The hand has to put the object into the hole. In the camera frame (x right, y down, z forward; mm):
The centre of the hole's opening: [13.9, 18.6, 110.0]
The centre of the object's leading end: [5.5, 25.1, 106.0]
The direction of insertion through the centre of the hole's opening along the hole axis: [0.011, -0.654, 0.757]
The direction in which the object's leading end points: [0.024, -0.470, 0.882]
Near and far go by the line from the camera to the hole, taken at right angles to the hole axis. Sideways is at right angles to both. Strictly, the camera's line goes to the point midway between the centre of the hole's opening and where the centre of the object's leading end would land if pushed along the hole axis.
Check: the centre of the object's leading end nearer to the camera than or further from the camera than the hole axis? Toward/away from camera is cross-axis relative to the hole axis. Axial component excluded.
further

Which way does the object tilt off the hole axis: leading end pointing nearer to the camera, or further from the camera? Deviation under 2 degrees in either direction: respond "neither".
further

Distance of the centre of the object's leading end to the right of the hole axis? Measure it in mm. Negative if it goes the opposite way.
-8.5

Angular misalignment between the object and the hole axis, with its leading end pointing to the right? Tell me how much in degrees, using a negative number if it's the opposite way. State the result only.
-1
